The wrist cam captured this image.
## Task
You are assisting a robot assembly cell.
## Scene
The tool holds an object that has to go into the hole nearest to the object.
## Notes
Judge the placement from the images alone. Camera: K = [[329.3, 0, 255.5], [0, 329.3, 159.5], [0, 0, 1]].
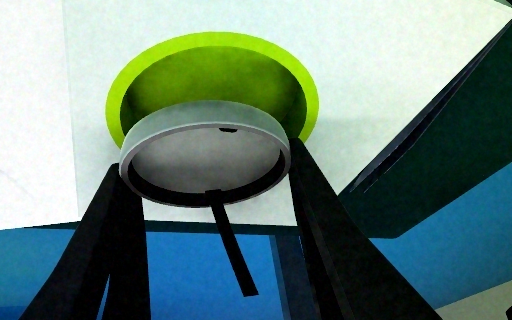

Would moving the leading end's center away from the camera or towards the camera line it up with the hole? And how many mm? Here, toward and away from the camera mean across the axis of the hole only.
4.7 mm towards
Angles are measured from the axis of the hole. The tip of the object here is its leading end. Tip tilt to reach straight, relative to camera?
7° away from the camera.
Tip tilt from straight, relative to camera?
7° toward the camera.
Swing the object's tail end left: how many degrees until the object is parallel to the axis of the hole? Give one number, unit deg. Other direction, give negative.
0
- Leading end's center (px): (207, 148)
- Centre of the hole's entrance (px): (217, 126)
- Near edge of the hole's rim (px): (212, 45)
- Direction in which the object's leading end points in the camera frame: [-0.14, -0.85, 0.51]
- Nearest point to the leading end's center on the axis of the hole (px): (218, 136)
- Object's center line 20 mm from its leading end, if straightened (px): (211, 206)
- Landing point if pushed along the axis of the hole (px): (206, 137)
